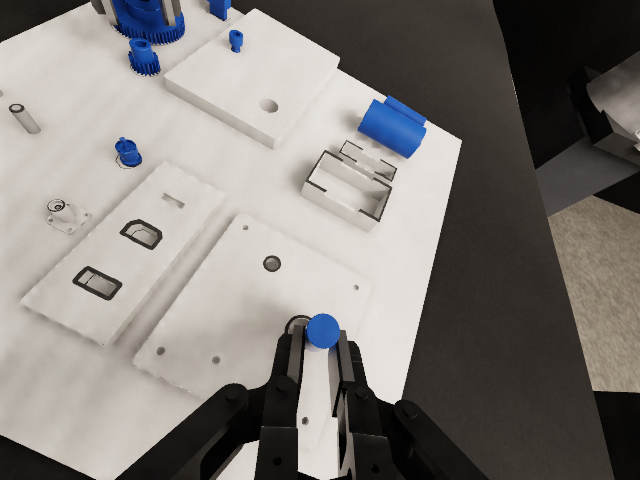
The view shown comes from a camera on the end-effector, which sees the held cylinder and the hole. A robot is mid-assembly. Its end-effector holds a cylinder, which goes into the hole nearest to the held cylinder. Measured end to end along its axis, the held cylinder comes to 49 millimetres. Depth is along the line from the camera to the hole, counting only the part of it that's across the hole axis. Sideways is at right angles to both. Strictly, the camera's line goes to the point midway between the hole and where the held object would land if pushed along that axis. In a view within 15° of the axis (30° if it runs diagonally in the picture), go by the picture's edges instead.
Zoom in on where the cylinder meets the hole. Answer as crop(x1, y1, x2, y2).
crop(280, 280, 400, 400)
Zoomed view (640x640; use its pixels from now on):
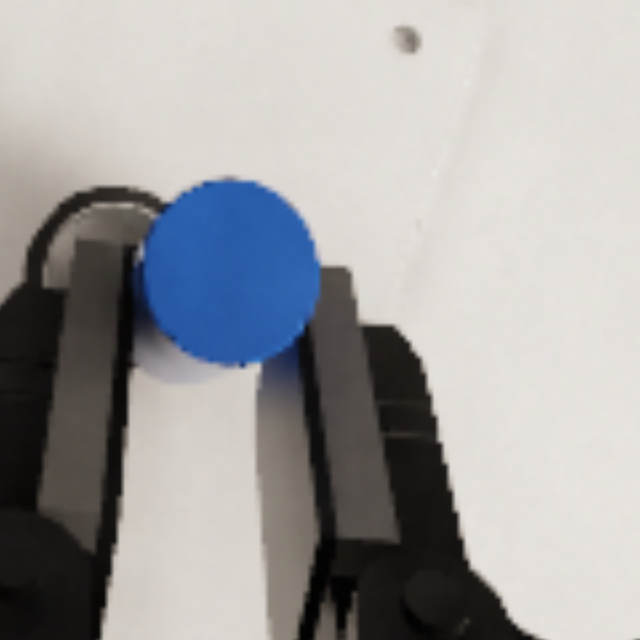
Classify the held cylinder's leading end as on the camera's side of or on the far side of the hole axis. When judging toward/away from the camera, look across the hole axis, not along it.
Far side
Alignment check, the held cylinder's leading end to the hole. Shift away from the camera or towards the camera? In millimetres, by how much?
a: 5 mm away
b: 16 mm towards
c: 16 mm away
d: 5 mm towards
d
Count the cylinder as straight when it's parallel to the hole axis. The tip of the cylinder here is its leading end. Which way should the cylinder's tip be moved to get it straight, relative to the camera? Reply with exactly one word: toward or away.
toward
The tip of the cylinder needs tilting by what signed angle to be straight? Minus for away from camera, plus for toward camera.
+10°
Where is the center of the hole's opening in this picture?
(116, 276)
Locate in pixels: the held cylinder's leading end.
(184, 313)
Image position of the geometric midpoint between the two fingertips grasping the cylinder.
(199, 371)
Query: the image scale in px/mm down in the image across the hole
8.6
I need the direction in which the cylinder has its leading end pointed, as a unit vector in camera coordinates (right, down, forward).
[-0.10, 0.40, 0.91]
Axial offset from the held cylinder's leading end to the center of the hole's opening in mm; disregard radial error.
Unclear when looking along the axis: about 0 to 8 mm. A look from the side would settle it.
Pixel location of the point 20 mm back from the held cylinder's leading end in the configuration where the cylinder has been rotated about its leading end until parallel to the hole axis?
(233, 291)
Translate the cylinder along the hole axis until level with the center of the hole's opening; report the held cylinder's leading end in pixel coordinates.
(176, 316)
